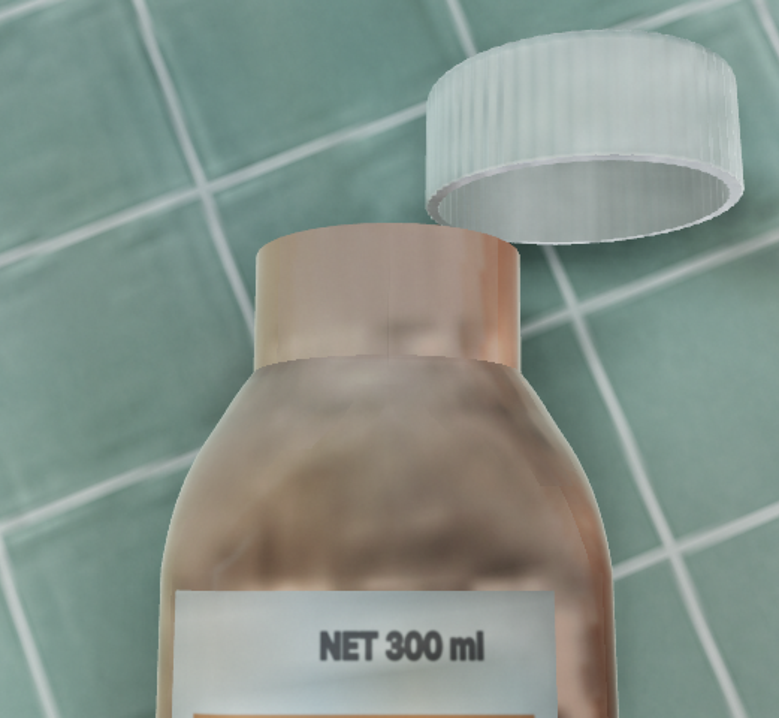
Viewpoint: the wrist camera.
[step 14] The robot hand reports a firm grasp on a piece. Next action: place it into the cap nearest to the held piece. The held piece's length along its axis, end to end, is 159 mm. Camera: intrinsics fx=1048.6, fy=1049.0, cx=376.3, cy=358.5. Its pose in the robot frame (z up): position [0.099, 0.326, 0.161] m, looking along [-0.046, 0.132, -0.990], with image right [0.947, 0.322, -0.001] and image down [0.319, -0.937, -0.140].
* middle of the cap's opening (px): (580, 206)
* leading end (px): (387, 260)
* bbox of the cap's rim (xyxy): [438, 160, 730, 241]
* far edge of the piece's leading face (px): (398, 289)
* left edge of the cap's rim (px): (436, 210)
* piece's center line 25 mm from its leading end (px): (387, 449)
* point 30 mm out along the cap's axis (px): (586, 432)
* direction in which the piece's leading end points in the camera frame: [0.01, -0.99, 0.16]
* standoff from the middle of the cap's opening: 7.1 mm
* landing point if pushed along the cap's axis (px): (387, 208)
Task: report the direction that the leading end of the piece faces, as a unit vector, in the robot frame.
[-0.32, 0.95, -0.02]
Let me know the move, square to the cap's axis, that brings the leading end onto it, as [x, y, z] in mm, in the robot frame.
[24.2, 8.2, 0.9]
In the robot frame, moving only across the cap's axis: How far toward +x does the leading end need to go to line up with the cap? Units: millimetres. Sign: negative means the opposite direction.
24.2
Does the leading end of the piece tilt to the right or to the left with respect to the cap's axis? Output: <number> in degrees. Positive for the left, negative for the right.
0
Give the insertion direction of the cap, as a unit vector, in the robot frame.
[-0.32, 0.95, 0.00]
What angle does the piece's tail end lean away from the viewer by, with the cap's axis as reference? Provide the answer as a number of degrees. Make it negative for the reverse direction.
-1
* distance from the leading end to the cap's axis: 25.5 mm
